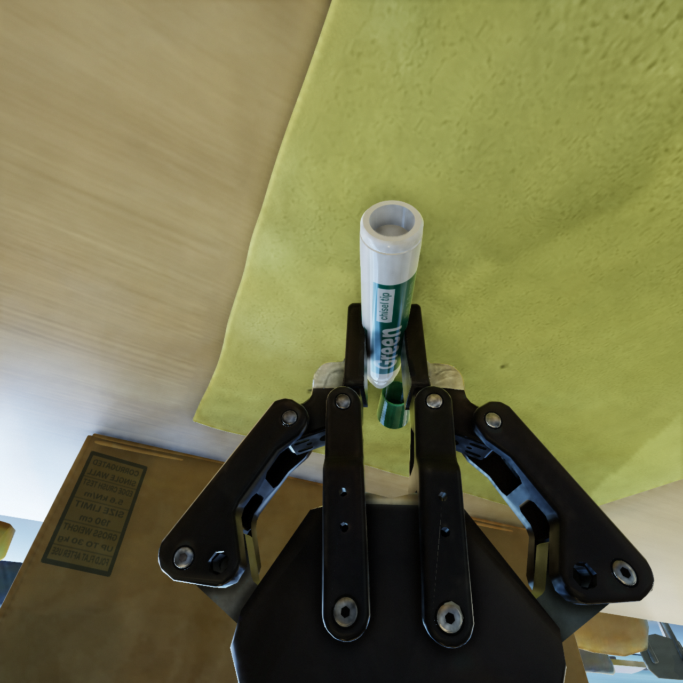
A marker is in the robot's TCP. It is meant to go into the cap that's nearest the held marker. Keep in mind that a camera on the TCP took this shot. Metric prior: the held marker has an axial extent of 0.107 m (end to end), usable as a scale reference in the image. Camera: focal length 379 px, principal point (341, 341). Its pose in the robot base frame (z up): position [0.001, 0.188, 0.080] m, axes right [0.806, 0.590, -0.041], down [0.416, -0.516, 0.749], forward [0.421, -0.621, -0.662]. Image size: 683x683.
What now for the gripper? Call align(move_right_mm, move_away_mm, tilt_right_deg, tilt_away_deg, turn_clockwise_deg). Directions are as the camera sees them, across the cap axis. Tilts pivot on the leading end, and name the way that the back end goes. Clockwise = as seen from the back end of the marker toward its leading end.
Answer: align(9.1, 3.0, 0, 12, 0)

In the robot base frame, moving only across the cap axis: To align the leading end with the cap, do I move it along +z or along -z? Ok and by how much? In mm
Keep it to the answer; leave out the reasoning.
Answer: -z, 2 mm

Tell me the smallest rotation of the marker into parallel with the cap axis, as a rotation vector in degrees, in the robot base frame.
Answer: [-9, -7, -2]

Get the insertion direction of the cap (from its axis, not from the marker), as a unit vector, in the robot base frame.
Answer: [0.61, -0.79, 0.01]
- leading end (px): (380, 381)
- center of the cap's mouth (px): (396, 392)
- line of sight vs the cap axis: 35 degrees
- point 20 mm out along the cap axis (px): (399, 370)
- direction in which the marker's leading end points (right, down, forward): [0.06, 0.50, 0.86]
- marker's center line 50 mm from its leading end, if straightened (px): (386, 311)
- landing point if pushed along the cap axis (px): (379, 394)
